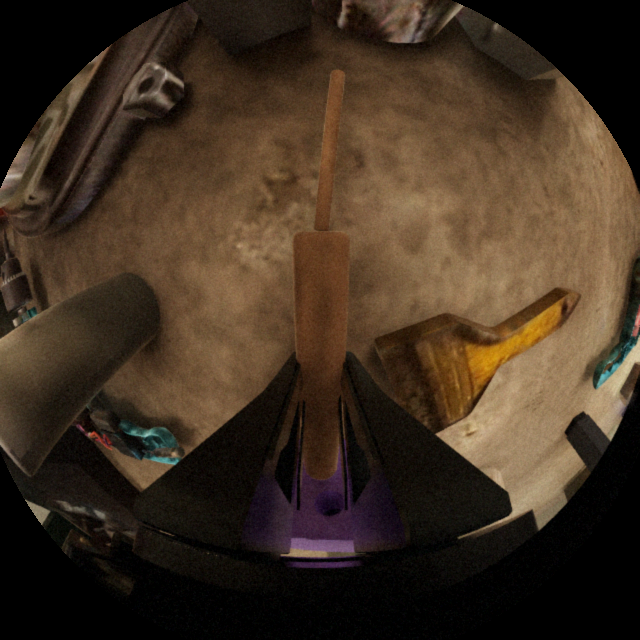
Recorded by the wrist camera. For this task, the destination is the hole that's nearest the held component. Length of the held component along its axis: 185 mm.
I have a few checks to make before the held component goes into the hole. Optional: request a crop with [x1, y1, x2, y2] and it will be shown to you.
[190, 370, 380, 560]
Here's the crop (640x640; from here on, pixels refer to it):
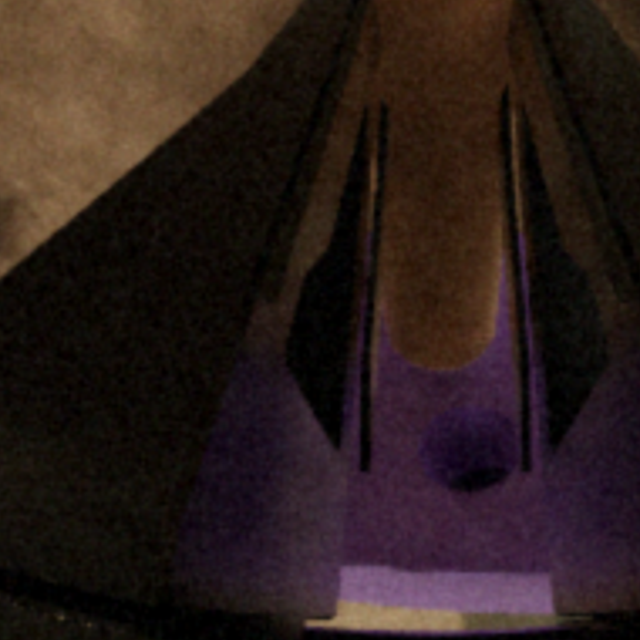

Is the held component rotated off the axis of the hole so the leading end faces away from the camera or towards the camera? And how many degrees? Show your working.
If it were straight, the held component would be seen about 31° from end-on
It's seen about 33° from end-on
Its back end leans 33 - 31 = 2° away from the camera, so its leading end points towards the camera
Answer: 2 degrees towards

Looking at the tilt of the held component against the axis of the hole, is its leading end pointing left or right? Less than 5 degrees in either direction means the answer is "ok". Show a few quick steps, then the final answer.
Leading end at (439, 332)
50 mm back along its center line: (444, 129)
If it were straight, that would be at (392, 143)
The difference has a component of 53.7 px right
At about 7.68 px/mm, that's 53.7 / 7.68 = 7.0 mm
Its back end leans asin(7.0 / 50) = 8° that way, so its leading end points left
Answer: left

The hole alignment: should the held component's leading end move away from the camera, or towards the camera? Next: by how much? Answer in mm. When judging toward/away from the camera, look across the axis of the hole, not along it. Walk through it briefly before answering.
Leading end at (439, 332), hole at (469, 447)
Gap along the axis ≈ 31.1 mm
Pushed straight in, it lands at (458, 402)
Its miss has a component of 45.8 px away from the camera
Scale that way ≈ 4.3 px/mm
Offset = 45.8 / 4.3 = 10.7 mm
Answer: 10.7 mm towards
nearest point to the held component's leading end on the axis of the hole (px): (451, 383)
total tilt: 8 degrees
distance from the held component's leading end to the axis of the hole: 10.6 mm
